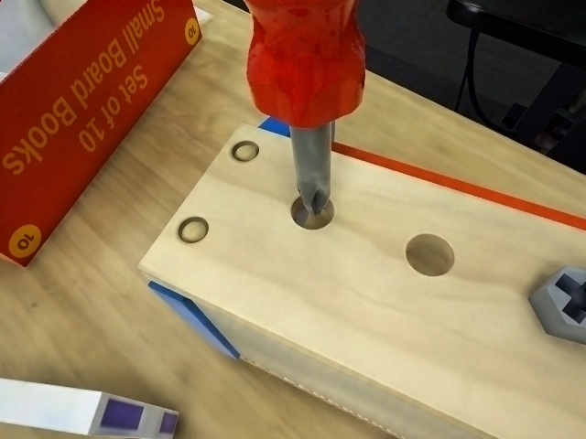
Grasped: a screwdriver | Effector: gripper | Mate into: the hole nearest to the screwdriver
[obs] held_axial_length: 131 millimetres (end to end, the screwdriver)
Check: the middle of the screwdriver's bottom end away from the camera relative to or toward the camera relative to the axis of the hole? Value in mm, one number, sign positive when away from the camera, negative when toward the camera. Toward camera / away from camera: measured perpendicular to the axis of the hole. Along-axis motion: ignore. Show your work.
Lower end at (315, 210), hole at (312, 210)
Gap along the axis ≈ 2.0 mm
Pushed straight in, it lands at (315, 213)
Its miss has a component of 3.5 px toward the camera
Scale that way ≈ 2.49 px/mm
Offset = 3.5 / 2.49 = 1.4 mm
Answer: -1.4
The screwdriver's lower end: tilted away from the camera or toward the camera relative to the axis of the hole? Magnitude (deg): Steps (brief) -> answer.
Lower end at (315, 210)
50 mm back along its center line: (308, 96)
If it were straight, that would be at (311, 94)
The difference has a component of 1.6 px toward the camera
At about 3.11 px/mm, that's 1.6 / 3.11 = 0.5 mm
Its top leans asin(0.5 / 50) = 1° that way, so its lower end points away from the camera
Answer: away, 1°
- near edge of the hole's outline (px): (313, 229)
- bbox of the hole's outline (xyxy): [291, 192, 334, 229]
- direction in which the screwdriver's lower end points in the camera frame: [0.08, 0.50, 0.86]
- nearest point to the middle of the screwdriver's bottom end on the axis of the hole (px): (312, 207)
